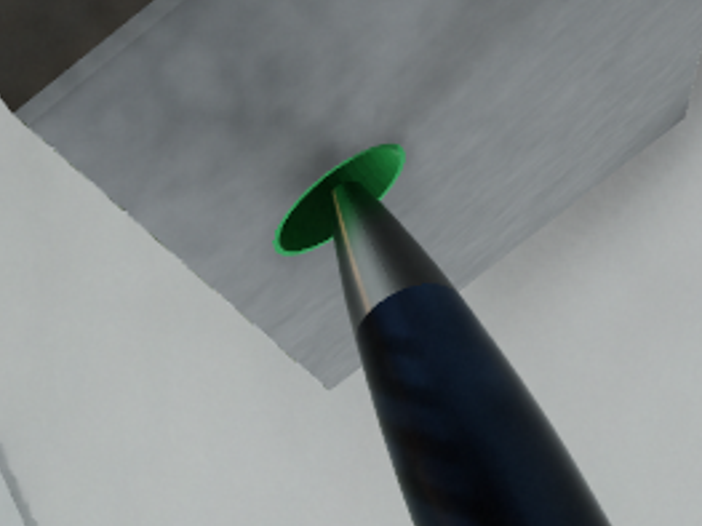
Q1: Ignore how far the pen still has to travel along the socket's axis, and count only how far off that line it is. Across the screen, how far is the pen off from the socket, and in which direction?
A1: 0.7 mm to the right
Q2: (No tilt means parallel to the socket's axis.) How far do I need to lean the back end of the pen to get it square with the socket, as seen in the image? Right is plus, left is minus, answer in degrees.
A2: 9°
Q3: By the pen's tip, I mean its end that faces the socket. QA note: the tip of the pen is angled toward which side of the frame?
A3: Right
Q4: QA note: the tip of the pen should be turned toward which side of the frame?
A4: Left
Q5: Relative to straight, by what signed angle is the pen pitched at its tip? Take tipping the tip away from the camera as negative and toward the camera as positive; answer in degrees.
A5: -25°
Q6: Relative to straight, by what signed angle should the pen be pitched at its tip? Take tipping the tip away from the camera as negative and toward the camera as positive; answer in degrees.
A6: +25°
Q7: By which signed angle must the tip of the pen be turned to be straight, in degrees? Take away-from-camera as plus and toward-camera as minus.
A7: -25°
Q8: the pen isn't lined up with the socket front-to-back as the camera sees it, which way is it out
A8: forward, toward the camera
